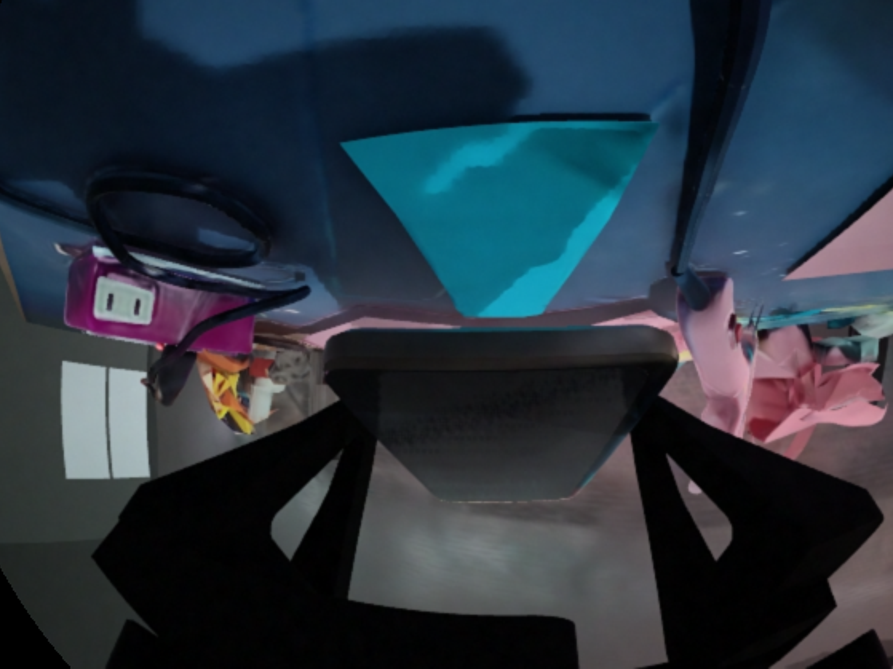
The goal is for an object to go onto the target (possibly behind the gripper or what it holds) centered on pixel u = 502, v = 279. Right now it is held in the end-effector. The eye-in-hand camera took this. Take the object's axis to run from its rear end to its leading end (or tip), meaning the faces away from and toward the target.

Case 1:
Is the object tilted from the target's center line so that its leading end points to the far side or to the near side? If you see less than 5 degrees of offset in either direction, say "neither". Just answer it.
far side
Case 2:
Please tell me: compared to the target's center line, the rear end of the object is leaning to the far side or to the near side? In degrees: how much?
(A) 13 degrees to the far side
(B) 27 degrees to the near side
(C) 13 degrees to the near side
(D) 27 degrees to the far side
B
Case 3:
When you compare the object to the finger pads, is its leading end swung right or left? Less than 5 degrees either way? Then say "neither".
neither
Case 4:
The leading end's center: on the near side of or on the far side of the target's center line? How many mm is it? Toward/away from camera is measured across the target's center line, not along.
Hard to tell from this view: probably between 8 mm to the near side and 4 mm to the far side. A closer look or another angle would help.
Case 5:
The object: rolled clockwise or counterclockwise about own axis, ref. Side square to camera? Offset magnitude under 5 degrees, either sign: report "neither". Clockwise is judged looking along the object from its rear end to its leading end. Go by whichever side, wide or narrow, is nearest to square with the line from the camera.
neither
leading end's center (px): (504, 447)
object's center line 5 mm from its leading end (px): (504, 460)
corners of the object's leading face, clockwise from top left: (319, 323), (681, 316), (572, 485), (439, 488)
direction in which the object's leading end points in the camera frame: [-0.02, -0.77, 0.64]
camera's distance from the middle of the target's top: 15.9 cm
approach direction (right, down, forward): [-0.01, -0.97, 0.22]
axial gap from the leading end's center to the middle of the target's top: 66 mm
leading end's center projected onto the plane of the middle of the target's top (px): (502, 279)
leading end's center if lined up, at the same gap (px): (504, 447)
